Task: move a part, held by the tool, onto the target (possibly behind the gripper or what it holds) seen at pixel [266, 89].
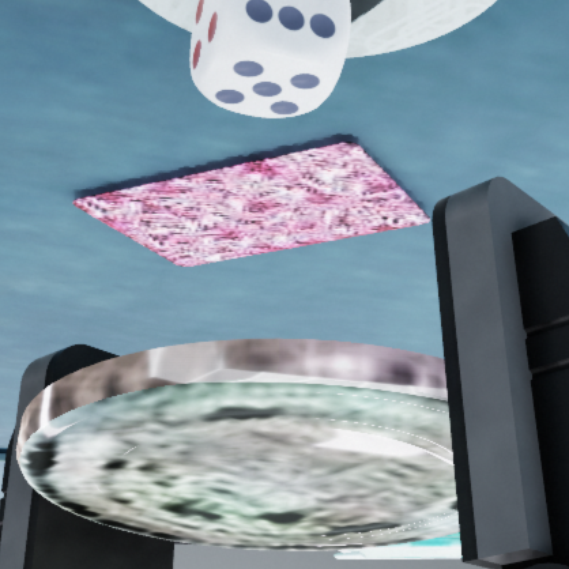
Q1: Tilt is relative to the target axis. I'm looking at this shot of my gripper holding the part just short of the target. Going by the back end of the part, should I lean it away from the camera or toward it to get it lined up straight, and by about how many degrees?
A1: Away from the camera, 8°
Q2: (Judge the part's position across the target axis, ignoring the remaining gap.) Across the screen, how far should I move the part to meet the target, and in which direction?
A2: 4.4 mm to the left
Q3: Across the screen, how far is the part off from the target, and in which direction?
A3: 4.4 mm to the right
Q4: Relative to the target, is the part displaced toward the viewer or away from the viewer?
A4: Away from the viewer
